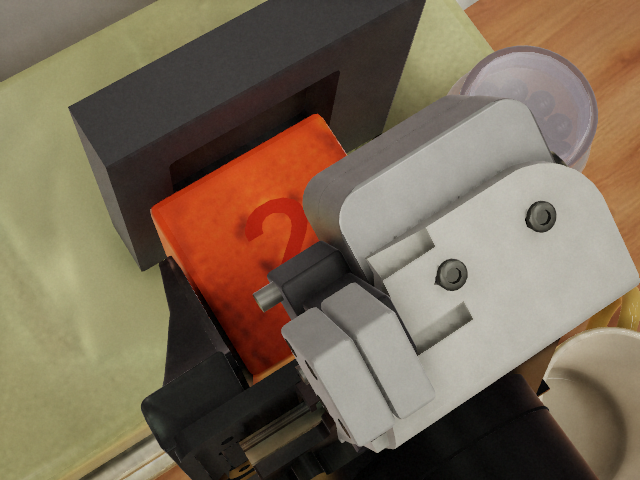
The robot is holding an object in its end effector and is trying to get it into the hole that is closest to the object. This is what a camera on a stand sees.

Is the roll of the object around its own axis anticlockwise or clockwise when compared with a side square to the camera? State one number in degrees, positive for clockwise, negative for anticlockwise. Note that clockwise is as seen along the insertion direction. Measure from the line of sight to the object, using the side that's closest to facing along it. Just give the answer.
7.7
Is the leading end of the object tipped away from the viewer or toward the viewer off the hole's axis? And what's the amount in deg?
toward, 2.1°
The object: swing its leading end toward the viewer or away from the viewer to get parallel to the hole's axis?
away
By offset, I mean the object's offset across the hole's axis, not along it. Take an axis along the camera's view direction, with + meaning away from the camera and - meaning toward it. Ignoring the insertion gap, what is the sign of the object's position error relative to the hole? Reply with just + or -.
-
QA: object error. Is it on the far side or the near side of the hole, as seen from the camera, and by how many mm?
Near side, 8 mm
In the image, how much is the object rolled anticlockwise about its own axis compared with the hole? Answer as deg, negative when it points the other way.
2.5
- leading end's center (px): (235, 184)
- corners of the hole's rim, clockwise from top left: (168, 164), (340, 68), (325, 143), (180, 227)
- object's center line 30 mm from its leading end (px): (282, 259)
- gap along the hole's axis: 8 mm
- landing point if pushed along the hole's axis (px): (223, 165)
